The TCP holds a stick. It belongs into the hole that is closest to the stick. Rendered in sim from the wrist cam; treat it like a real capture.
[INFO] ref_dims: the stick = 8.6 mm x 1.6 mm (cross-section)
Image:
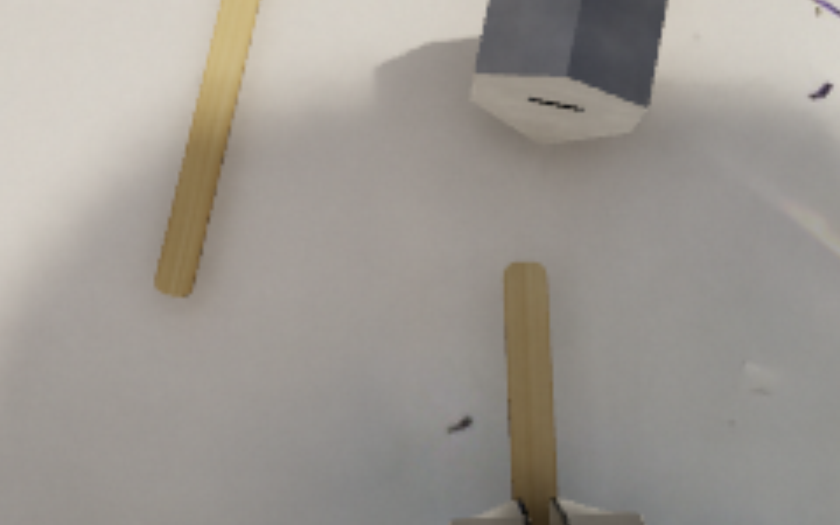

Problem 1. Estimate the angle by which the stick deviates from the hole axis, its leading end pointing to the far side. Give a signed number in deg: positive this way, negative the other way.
1
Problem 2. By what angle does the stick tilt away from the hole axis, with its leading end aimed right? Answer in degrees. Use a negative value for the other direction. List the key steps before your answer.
Leading end at x=524, y=262
30 mm back along its center line: x=531, y=416
If it were straight, that would be at x=494, y=413
The difference has a component of 36.4 px right
At about 5.21 px/mm, that's 36.4 / 5.21 = 7.0 mm
Its tail end leans asin(7.0 / 30) = 13° that way, so its leading end points left
Final answer: -13
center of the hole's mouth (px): x=555, y=104
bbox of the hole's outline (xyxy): [532, 98, 579, 110]
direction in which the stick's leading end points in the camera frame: [-0.04, -0.99, 0.17]
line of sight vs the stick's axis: 81°
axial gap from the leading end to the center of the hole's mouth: 33.2 mm
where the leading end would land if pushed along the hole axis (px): x=555, y=100
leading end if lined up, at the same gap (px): x=524, y=264
